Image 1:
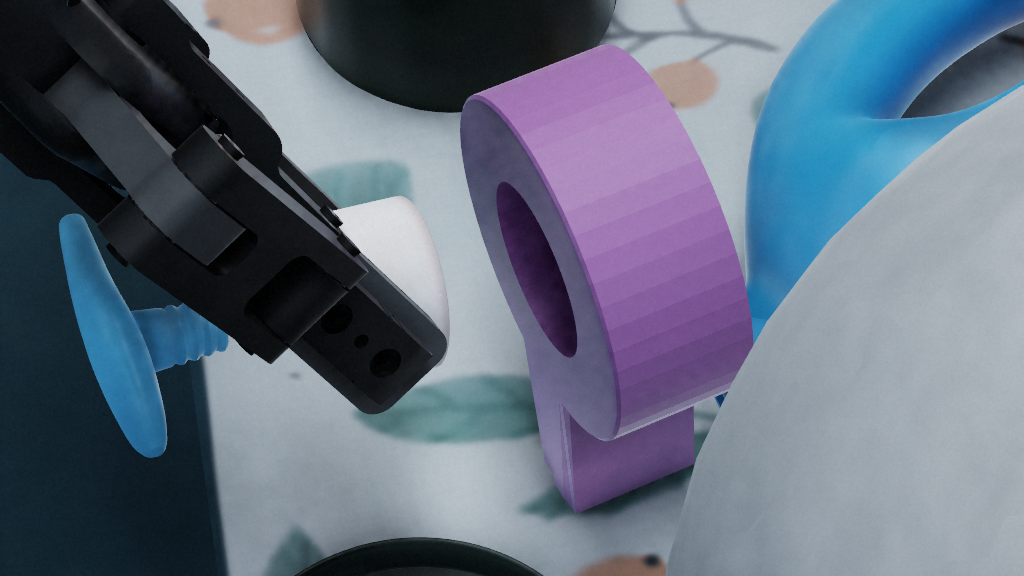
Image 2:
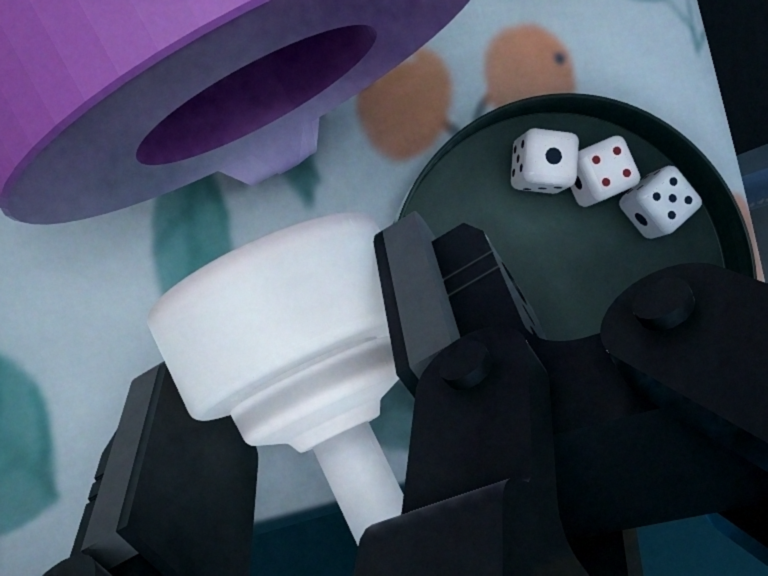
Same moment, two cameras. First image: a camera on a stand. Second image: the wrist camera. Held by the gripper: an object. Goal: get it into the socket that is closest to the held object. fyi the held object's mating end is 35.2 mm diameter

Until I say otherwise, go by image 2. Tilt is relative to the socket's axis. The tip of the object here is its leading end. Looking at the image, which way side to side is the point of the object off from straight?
Right
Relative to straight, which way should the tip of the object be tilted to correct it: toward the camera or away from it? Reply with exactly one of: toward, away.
toward
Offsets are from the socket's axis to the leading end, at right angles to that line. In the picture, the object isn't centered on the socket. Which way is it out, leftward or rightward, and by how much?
Leftward, 11 mm
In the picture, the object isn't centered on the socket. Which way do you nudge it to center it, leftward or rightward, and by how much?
Rightward, 11 mm
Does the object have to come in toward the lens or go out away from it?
in
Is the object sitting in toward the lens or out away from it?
out
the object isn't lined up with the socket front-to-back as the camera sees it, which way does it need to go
forward, toward the camera
